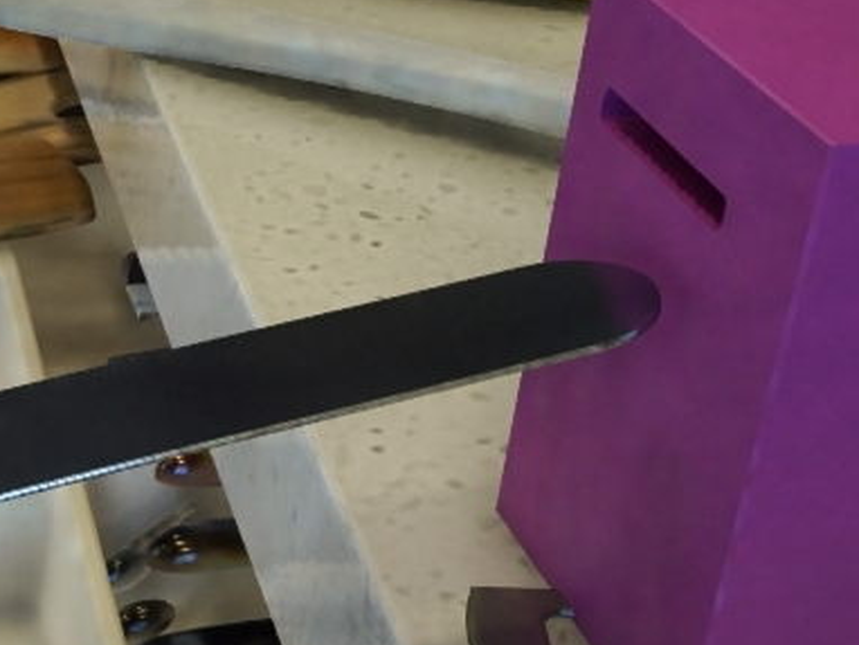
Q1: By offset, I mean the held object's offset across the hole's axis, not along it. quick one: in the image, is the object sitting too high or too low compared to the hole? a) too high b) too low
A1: b
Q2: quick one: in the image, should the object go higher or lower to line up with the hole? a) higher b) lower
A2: a
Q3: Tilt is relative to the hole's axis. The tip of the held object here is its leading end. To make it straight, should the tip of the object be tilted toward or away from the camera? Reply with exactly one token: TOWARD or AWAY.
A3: AWAY
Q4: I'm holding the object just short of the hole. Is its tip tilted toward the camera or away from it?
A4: Toward the camera.
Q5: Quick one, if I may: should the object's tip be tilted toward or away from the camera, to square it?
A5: Away
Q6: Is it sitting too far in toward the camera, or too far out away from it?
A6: Too far in toward the camera
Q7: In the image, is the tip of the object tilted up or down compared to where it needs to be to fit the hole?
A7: up
